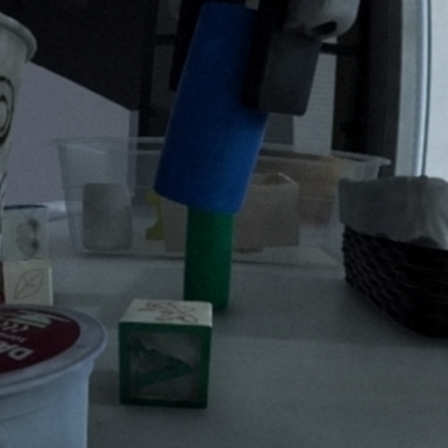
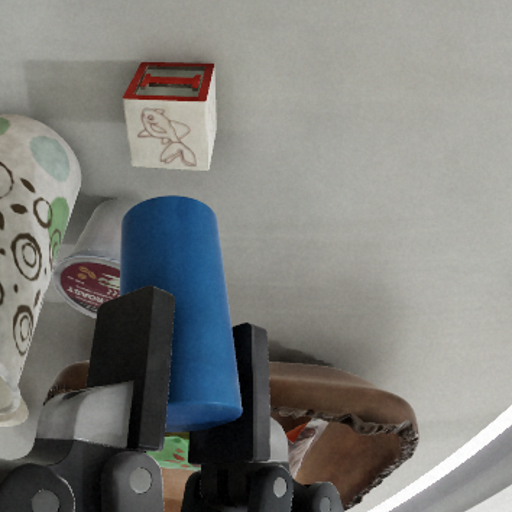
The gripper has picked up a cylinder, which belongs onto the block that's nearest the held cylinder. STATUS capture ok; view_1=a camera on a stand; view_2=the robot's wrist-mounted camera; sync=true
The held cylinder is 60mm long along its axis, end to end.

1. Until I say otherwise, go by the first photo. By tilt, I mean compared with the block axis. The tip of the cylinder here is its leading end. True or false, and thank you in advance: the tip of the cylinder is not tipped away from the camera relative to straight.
False

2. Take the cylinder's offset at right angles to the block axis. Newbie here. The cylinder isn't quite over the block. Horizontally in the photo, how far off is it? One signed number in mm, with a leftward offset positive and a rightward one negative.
-7.4 mm

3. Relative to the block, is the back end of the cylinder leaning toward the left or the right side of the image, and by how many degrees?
Toward the right side, 12 degrees

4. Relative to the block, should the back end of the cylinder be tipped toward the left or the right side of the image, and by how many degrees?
Toward the left side, 12 degrees

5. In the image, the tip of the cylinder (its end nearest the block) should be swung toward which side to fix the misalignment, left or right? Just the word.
right

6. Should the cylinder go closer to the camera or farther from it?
Farther

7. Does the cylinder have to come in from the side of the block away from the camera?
No

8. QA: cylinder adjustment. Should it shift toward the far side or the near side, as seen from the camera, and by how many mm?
Far side, 6.2 mm
